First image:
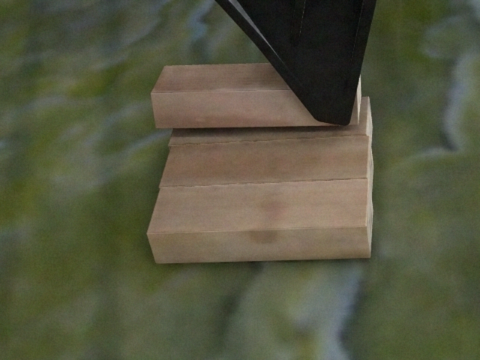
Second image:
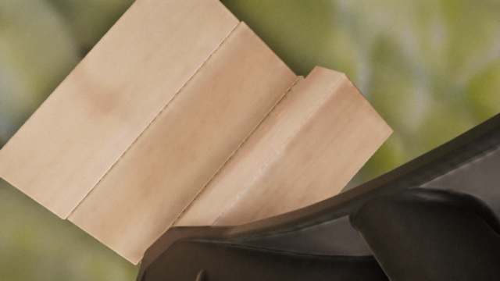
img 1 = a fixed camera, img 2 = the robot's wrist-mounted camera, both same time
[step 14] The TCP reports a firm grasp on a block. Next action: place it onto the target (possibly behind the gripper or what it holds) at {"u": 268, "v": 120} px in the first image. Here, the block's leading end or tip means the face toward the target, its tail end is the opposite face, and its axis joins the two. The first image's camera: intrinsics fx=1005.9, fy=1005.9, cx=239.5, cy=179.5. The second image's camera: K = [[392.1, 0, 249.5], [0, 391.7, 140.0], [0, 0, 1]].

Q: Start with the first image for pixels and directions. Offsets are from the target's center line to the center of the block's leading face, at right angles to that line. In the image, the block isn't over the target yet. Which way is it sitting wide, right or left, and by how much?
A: Left, 3 mm
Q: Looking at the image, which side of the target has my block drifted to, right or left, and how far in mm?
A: Left, 3 mm
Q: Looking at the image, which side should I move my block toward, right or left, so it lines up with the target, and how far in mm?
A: Right, 3 mm
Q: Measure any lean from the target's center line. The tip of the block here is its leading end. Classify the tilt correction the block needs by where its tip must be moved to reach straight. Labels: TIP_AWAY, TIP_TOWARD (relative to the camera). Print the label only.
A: TIP_AWAY
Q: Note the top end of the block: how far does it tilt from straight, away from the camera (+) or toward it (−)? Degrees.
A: 9°
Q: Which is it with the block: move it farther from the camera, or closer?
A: Move it farther from the camera, 1 mm.
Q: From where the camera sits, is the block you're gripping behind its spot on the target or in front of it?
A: In front
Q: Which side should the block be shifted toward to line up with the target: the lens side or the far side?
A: the far side
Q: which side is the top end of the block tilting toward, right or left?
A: right
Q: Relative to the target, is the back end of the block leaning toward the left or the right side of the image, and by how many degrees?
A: Toward the right side, 5 degrees
